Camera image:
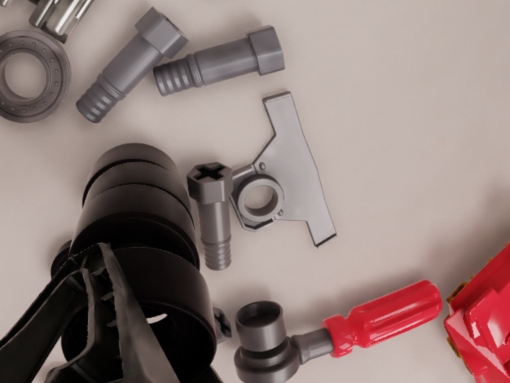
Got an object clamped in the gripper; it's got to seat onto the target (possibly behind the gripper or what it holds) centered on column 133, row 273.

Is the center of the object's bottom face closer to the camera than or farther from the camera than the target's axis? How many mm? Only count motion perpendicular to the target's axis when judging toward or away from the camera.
4.7 mm farther
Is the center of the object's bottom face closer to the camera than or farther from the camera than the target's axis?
Farther
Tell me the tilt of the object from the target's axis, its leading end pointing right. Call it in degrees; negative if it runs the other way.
0
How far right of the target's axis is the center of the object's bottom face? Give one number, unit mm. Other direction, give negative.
2.3
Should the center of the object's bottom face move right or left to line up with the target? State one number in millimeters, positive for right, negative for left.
-2.3
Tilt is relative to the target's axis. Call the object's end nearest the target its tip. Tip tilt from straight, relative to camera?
5° toward the camera.
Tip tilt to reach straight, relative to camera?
5° away from the camera.
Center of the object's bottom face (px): (140, 298)
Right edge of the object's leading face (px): (208, 299)
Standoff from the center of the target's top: 7.4 mm
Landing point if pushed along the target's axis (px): (140, 284)
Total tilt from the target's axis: 5°
